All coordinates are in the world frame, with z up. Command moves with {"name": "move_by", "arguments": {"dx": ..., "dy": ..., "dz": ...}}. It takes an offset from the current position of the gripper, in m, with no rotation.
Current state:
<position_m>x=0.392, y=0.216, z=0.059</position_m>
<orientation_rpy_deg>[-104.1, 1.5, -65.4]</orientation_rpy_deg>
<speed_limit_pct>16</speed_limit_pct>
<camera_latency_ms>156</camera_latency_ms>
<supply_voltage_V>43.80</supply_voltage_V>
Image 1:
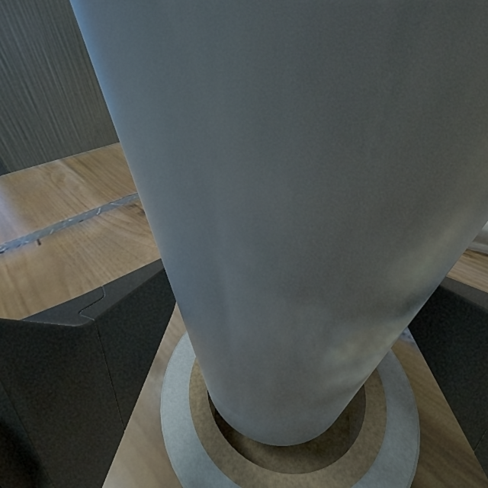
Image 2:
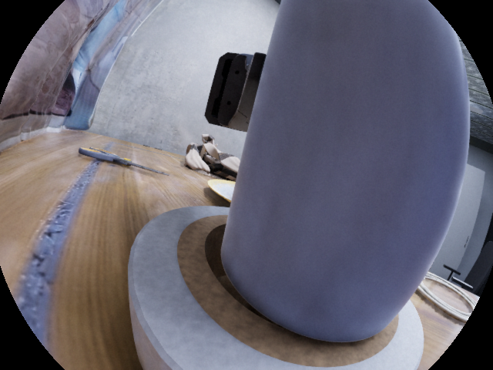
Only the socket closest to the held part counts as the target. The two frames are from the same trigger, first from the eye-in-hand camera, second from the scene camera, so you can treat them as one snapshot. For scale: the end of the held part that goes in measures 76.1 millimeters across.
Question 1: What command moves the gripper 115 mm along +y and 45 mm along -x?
{"name": "move_by", "arguments": {"dx": -0.045, "dy": 0.115, "dz": 0.000}}

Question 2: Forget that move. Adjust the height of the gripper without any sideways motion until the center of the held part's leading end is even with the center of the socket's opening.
{"name": "move_by", "arguments": {"dx": 0.000, "dy": 0.000, "dz": -0.001}}
